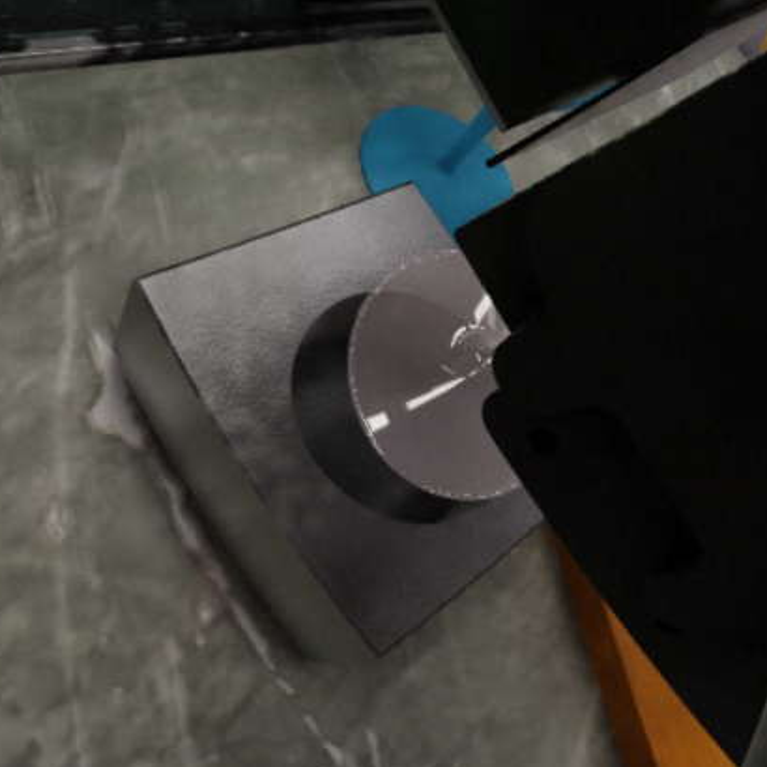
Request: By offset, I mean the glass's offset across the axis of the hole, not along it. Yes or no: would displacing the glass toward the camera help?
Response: Yes
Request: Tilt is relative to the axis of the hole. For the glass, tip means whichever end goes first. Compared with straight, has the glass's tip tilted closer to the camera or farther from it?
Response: Farther from the camera.
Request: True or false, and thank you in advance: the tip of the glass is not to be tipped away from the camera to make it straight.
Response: True
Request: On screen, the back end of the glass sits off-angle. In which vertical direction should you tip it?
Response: Up
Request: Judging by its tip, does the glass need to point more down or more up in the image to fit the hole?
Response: down
